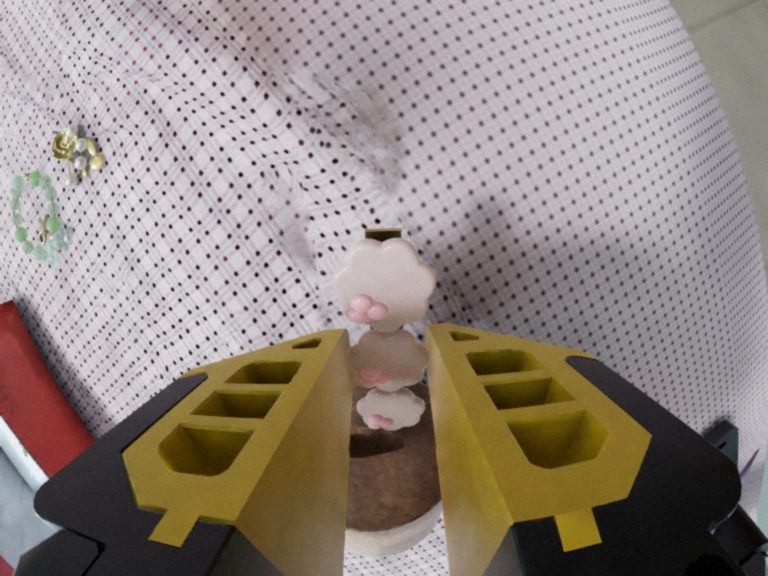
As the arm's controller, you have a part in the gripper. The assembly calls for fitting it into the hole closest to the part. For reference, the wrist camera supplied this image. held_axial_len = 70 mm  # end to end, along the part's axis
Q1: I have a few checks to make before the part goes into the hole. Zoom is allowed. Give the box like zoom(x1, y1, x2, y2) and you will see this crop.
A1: zoom(280, 300, 500, 520)
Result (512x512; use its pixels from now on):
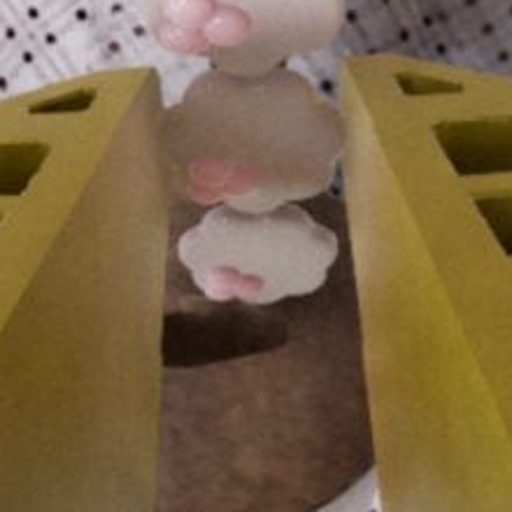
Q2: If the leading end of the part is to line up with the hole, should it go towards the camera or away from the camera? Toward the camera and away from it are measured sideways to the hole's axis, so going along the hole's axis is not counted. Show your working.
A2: Leading end at [260, 297], hole at [205, 331]
Gap along the axis ≈ 2.7 mm
Pushed straight in, it lands at [261, 306]
Its miss has a component of 19.0 px away from the camera
Scale that way ≈ 6.63 px/mm
Offset = 19.0 / 6.63 = 2.9 mm
Answer: towards
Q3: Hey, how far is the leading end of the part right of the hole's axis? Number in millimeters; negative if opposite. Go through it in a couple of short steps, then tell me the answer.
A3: Leading end at [260, 297], hole at [205, 331]
Gap along the axis ≈ 2.7 mm
Pushed straight in, it lands at [261, 306]
Its miss has a component of 57.7 px right
Scale that way ≈ 7.55 px/mm
Offset = 57.7 / 7.55 = 7.6 mm
Answer: 7.6
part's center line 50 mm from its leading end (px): [248, 34]
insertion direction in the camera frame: [0.04, 0.74, 0.67]
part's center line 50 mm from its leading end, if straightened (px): [249, 33]
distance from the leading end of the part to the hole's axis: 8.2 mm
